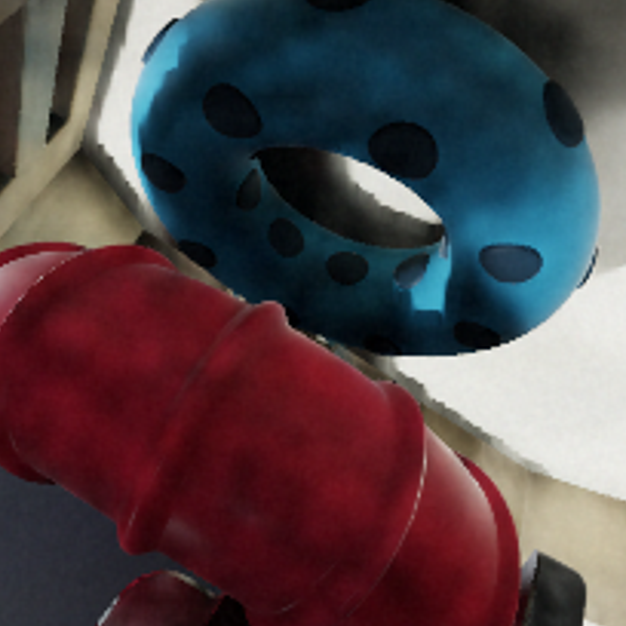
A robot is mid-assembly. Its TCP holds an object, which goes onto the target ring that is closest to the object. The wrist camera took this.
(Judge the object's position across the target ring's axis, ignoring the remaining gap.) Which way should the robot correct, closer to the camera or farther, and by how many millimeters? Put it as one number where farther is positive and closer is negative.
-5 mm
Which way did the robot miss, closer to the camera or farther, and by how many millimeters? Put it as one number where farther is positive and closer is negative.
+5 mm
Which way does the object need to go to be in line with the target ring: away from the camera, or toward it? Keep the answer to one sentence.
It needs to go toward the camera.
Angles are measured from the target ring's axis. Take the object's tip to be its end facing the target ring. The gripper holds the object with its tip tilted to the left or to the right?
The tip is tilted to the right.
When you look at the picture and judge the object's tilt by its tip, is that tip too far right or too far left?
The tip is too far right.
